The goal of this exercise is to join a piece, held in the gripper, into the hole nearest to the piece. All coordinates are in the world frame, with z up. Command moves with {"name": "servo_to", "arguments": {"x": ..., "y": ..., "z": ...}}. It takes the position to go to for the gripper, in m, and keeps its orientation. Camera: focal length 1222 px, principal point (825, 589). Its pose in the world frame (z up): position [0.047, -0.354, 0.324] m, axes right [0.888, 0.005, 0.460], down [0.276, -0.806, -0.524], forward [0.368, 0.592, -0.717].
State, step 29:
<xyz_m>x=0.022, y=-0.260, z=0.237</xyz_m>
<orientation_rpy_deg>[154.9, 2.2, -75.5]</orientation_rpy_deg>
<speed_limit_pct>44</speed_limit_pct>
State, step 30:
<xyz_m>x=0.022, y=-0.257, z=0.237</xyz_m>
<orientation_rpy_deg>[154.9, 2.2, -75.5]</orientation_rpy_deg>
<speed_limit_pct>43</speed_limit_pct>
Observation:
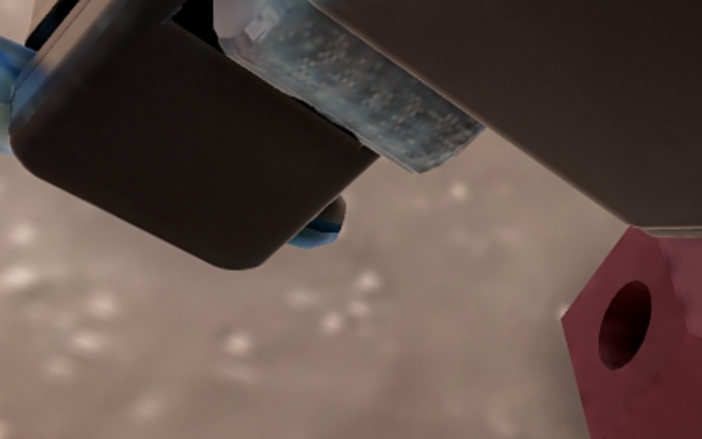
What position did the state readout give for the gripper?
x=0.022, y=-0.257, z=0.237
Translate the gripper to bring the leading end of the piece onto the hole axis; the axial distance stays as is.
{"name": "servo_to", "arguments": {"x": 0.023, "y": -0.258, "z": 0.239}}
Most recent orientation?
[154.9, 2.2, -75.5]
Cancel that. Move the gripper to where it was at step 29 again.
{"name": "servo_to", "arguments": {"x": 0.022, "y": -0.260, "z": 0.237}}
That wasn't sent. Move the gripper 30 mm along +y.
{"name": "servo_to", "arguments": {"x": 0.022, "y": -0.227, "z": 0.237}}
